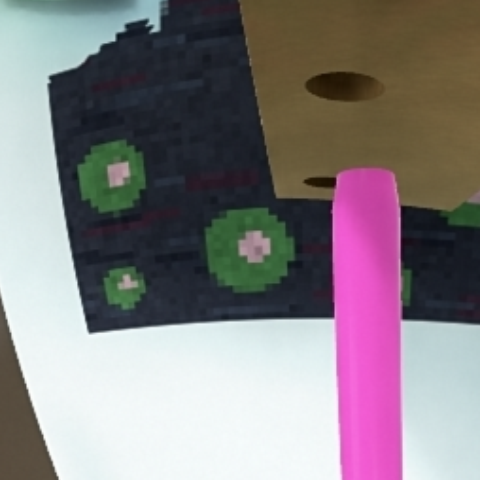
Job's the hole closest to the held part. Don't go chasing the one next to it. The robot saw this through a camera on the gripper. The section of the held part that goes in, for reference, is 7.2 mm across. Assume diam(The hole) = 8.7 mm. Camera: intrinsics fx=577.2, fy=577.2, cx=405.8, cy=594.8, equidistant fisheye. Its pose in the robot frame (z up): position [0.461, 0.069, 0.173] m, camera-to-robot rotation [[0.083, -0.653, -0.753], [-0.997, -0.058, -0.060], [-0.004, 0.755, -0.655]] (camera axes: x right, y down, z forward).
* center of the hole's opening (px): [345, 87]
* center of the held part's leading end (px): [365, 174]
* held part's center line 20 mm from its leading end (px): [368, 349]
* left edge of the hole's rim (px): [304, 86]
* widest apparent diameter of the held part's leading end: 61 px
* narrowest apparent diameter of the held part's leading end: 14 px
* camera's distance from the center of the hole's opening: 7.1 cm
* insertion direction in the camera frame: [0.08, -0.90, -0.43]
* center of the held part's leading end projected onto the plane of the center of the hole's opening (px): [374, 88]
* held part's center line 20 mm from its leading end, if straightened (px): [352, 349]

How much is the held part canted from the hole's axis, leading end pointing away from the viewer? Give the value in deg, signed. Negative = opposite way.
-1

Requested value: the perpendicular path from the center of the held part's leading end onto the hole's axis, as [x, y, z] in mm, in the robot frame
[0.0, 3.1, 0.0]

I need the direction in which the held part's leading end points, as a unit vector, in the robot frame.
[0.92, 0.09, -0.37]

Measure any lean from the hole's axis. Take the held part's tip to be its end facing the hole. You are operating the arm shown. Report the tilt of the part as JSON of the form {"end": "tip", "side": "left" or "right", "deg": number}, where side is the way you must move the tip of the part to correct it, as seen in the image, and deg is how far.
{"end": "tip", "side": "right", "deg": 5}

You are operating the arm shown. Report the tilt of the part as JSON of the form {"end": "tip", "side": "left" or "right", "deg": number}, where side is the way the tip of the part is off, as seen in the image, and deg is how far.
{"end": "tip", "side": "left", "deg": 5}

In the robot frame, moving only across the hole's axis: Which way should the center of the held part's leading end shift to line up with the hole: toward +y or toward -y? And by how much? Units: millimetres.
3.1 mm +y
